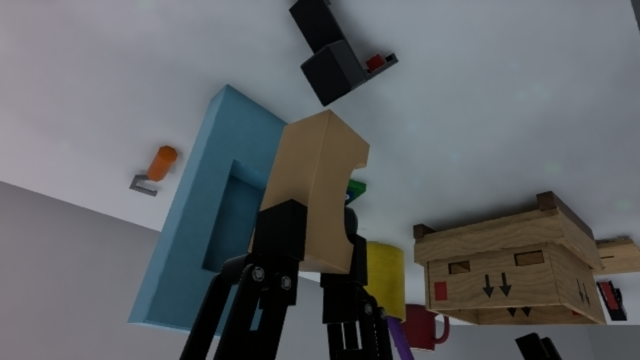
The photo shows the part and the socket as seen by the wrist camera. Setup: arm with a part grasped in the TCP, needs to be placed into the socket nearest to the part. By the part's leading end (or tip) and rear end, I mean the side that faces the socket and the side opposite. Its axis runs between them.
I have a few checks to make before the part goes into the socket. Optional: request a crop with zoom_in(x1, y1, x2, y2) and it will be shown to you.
zoom_in(120, 40, 410, 330)
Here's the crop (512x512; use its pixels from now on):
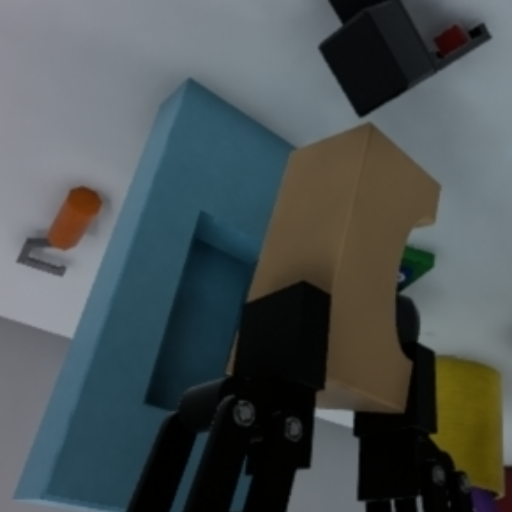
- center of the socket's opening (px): (219,316)
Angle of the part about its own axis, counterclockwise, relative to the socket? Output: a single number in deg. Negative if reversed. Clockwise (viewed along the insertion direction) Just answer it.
0
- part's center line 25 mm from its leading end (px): (376,265)
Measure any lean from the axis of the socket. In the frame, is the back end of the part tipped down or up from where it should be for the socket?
down
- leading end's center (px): (302,277)
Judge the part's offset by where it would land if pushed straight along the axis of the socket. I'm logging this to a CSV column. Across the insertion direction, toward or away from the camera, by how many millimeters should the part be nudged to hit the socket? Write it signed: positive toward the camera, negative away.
2.0
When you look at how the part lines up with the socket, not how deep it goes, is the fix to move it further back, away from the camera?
No
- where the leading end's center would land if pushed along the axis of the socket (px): (223,310)
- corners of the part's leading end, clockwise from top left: (289,152), (361,206), (315,408), (223,373)
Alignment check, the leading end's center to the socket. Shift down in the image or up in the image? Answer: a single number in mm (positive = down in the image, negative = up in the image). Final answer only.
1.3
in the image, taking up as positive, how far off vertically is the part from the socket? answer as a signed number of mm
+1.3 mm
